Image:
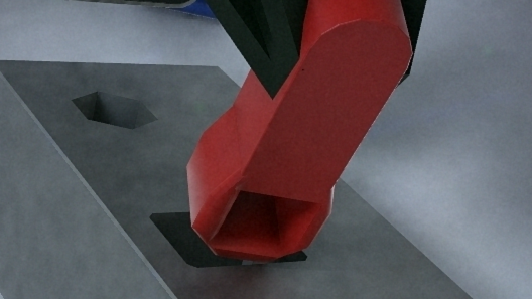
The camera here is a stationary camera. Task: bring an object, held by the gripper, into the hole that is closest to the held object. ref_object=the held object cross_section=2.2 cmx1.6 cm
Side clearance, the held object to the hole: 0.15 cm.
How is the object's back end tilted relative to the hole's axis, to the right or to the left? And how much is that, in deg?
right, 10°

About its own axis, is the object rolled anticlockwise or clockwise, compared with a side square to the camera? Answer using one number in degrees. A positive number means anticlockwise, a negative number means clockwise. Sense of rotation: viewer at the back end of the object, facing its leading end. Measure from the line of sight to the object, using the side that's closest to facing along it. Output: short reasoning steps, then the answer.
Across its leading end, its midline runs from (204, 222) to (267, 232)
Square to the camera, that would run from (206, 211) to (266, 244)
So it's rolled about 27° anticlockwise
=> 27

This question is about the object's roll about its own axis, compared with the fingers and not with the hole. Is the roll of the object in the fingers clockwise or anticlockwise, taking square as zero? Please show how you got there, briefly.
Across its leading end, its midline runs from (204, 222) to (267, 232)
Square in the fingers, that would run from (205, 228) to (266, 227)
So it's rolled about 11° clockwise
=> clockwise

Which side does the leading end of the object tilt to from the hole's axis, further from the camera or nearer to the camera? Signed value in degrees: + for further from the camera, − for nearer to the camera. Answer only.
20

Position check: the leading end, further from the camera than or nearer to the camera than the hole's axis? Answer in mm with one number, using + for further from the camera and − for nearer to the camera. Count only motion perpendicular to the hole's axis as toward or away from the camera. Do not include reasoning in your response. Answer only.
-1.8

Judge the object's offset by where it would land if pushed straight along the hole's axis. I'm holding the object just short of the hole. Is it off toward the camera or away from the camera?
It's off toward the camera.

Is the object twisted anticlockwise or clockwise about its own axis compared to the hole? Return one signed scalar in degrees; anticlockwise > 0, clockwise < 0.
-16

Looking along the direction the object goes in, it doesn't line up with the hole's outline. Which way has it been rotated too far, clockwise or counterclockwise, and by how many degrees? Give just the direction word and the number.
clockwise 16

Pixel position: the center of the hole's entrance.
(228, 236)

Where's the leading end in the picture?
(236, 227)

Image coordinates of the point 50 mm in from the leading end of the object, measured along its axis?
(348, 27)

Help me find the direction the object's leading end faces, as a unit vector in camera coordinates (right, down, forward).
[-0.34, 0.61, 0.71]

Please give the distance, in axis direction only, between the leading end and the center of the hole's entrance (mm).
3.1 mm

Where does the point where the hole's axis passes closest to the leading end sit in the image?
(232, 222)

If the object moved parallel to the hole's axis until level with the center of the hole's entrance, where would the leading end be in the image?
(232, 242)
